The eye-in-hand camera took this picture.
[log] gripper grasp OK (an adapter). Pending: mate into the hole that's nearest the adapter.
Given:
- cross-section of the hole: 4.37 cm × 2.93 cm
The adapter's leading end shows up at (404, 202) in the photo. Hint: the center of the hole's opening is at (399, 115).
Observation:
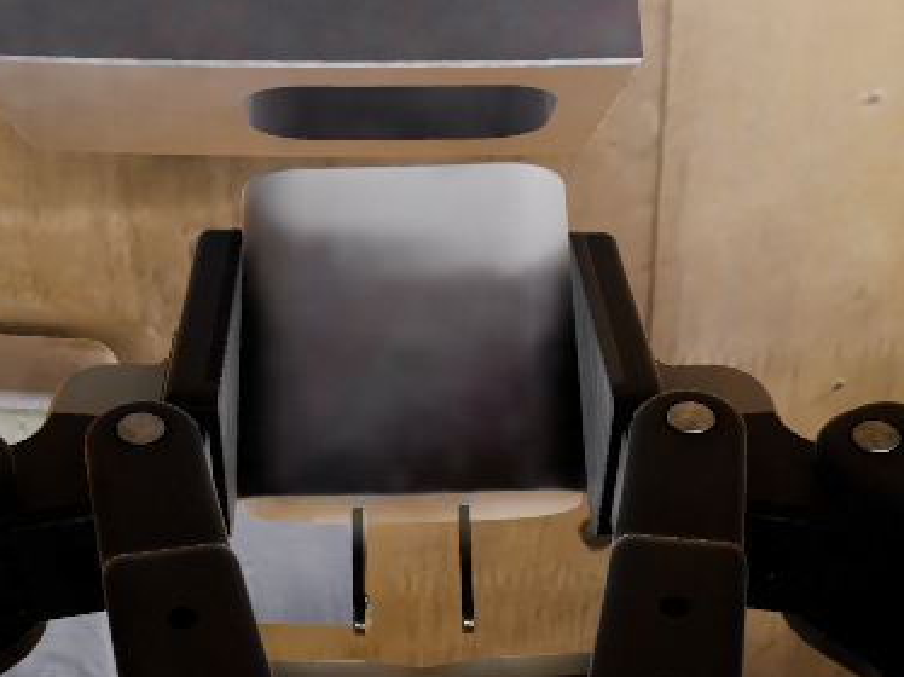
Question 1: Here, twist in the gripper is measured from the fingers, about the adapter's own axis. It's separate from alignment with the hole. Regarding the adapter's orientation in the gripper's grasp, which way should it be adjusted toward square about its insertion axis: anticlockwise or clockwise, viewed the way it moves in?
Clockwise

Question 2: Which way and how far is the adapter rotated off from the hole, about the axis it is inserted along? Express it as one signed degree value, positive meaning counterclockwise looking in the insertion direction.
+3°

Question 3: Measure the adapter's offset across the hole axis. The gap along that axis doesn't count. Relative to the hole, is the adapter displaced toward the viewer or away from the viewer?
Toward the viewer

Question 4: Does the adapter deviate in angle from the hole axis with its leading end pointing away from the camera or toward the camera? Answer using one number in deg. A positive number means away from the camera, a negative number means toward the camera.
10

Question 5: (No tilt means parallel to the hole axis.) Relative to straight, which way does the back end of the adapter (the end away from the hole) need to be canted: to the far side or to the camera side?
Far side

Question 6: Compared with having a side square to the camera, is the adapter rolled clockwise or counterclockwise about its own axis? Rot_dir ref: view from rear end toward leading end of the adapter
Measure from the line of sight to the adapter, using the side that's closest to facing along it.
counterclockwise

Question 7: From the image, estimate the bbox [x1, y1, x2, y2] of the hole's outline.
[244, 85, 556, 140]

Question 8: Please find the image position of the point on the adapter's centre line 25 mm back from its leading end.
(408, 382)

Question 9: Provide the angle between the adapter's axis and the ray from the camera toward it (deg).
69

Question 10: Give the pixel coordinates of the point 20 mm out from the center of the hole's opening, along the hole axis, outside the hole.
(401, 252)

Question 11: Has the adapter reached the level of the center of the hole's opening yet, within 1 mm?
no

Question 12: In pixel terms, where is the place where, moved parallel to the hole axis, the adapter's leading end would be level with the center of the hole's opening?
(402, 102)

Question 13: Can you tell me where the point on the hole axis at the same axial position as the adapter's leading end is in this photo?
(401, 212)
